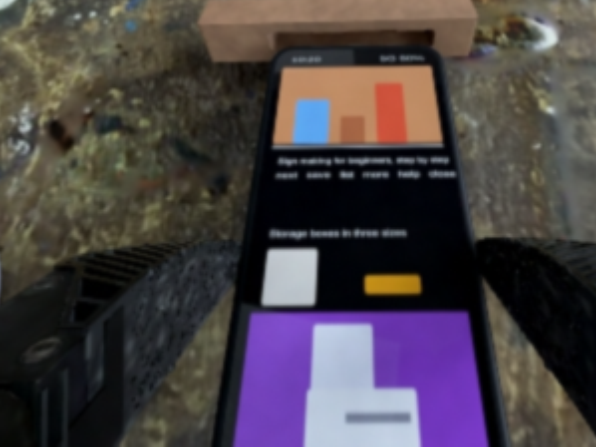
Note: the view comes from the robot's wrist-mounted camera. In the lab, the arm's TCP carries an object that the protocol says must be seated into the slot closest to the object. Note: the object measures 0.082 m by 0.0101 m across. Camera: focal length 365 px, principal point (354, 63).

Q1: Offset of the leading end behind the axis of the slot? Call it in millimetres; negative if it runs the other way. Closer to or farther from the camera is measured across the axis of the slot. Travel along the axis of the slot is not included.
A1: 0.3
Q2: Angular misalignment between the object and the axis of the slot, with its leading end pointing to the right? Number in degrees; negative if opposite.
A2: 0
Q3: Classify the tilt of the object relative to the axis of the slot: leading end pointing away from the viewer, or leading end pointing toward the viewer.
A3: Toward
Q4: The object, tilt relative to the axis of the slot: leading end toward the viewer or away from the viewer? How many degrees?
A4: Toward, 13 degrees
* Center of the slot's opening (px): (351, 40)
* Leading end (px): (356, 49)
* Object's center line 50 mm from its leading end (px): (357, 146)
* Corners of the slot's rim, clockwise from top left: (266, 32), (435, 28), (432, 47), (270, 50)
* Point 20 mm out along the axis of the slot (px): (351, 67)
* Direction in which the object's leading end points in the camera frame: [0.00, -0.82, 0.57]
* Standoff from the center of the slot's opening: 7.2 mm
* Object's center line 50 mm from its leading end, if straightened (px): (358, 133)
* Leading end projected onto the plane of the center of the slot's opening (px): (356, 40)
